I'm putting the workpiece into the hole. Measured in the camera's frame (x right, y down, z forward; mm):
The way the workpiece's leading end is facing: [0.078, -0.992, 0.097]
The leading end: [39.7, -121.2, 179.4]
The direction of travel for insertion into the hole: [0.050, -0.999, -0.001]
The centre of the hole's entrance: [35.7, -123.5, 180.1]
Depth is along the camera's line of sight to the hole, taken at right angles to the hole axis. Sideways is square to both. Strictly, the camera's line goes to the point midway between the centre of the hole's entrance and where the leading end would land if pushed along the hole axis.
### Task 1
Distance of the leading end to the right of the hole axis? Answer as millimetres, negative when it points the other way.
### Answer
4.2
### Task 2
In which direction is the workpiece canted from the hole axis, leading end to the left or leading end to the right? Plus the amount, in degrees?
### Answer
right, 1°
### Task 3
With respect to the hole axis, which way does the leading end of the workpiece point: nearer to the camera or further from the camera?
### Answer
further
